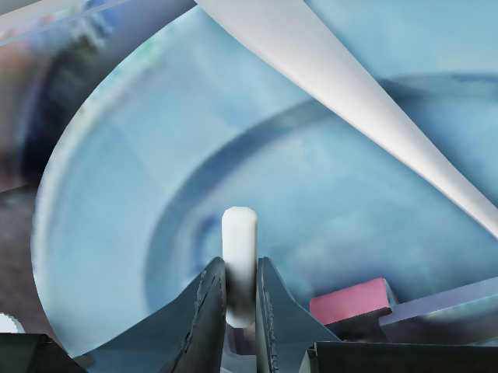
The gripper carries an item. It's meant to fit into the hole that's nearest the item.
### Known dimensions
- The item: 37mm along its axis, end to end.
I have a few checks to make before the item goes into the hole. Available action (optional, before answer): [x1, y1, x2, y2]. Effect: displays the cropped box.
[140, 203, 310, 373]
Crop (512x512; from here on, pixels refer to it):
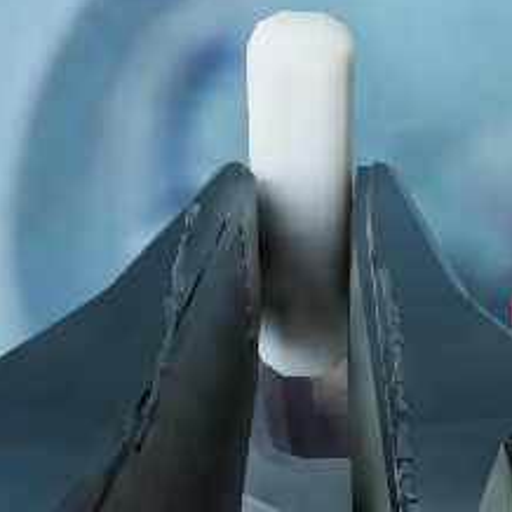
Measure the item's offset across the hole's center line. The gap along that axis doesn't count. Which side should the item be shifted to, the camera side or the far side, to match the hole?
The camera side, 3 mm.
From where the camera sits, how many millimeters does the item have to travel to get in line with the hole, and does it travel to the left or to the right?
2 mm, to the right
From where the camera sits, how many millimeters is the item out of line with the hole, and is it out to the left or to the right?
2 mm, to the left
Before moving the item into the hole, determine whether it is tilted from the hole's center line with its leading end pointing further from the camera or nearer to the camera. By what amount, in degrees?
5° nearer
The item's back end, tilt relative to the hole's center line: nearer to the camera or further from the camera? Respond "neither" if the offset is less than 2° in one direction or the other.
further
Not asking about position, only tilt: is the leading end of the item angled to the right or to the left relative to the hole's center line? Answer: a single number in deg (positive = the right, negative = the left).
-5
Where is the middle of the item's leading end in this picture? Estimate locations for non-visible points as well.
x=303, y=360
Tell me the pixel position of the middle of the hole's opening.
x=333, y=407
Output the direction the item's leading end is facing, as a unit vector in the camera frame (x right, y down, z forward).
[0.00, 0.85, 0.53]
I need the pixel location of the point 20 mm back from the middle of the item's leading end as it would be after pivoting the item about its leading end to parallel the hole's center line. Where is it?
x=282, y=205
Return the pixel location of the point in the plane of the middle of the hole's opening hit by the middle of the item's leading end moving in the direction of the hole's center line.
x=306, y=379
